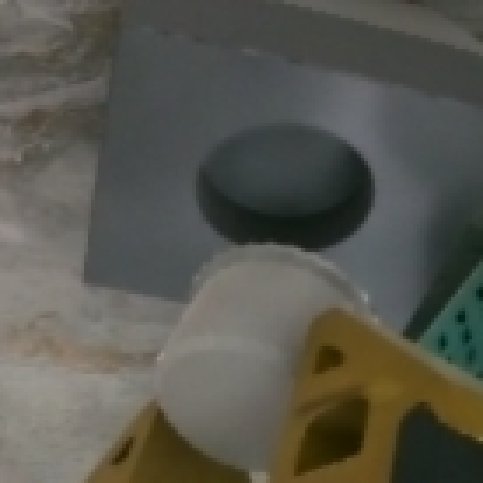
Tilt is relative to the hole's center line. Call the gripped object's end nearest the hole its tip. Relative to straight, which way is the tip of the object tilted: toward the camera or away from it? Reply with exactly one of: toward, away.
away

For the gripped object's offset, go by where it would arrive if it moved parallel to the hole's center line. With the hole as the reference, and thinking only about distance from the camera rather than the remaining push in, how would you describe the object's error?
Closer to the camera than the target

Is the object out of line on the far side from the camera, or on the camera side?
On the camera side, 7 mm.

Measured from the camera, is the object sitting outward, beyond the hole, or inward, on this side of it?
Inward

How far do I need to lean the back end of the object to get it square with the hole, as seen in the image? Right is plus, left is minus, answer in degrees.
15°

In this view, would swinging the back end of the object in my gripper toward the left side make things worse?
Yes

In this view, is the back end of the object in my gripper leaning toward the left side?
Yes
